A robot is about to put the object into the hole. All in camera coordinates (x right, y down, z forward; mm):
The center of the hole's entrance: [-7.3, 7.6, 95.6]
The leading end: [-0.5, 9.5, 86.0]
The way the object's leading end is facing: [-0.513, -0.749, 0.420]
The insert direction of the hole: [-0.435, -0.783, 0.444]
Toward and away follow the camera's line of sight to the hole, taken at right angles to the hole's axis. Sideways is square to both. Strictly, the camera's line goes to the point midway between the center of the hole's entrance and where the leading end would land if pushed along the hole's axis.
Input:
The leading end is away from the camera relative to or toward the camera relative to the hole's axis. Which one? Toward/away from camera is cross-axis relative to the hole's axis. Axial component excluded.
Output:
Toward

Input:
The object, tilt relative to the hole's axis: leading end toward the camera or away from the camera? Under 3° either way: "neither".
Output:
neither

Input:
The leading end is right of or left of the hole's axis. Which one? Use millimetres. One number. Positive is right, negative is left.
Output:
+4.4

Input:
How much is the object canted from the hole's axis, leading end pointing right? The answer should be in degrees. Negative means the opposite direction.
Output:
-5
